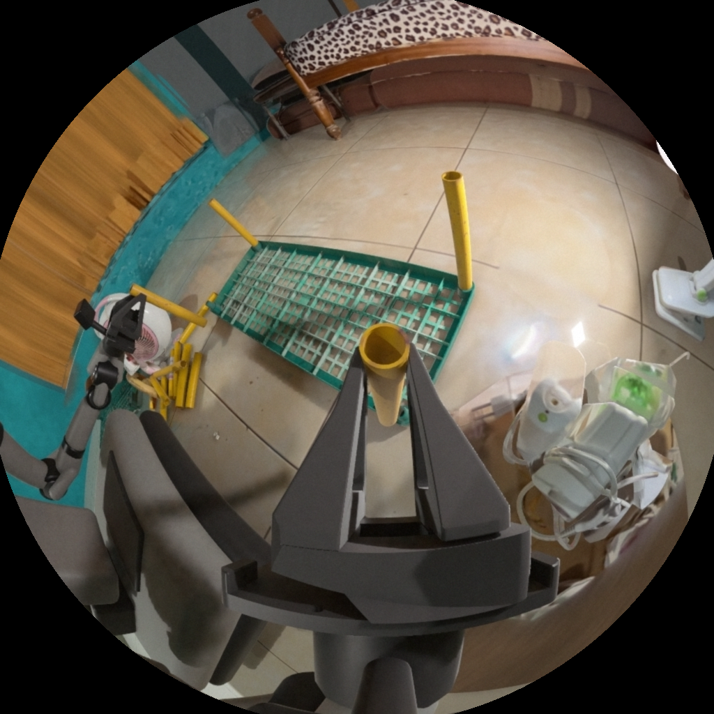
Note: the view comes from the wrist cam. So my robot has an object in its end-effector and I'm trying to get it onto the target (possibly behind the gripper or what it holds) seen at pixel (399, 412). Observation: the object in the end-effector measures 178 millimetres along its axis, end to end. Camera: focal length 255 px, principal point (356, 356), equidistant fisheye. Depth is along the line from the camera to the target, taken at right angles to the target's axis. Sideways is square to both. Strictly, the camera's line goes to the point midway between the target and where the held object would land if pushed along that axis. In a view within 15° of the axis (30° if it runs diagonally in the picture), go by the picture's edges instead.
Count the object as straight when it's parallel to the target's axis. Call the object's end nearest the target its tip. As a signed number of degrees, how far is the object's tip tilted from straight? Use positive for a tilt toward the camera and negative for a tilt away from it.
-12.9°
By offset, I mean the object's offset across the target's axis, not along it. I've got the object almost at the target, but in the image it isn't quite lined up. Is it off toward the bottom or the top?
bottom
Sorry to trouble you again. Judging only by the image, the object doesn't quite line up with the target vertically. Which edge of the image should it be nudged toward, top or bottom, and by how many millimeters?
Top, 11.1 mm
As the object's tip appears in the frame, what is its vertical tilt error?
Tip tilted down
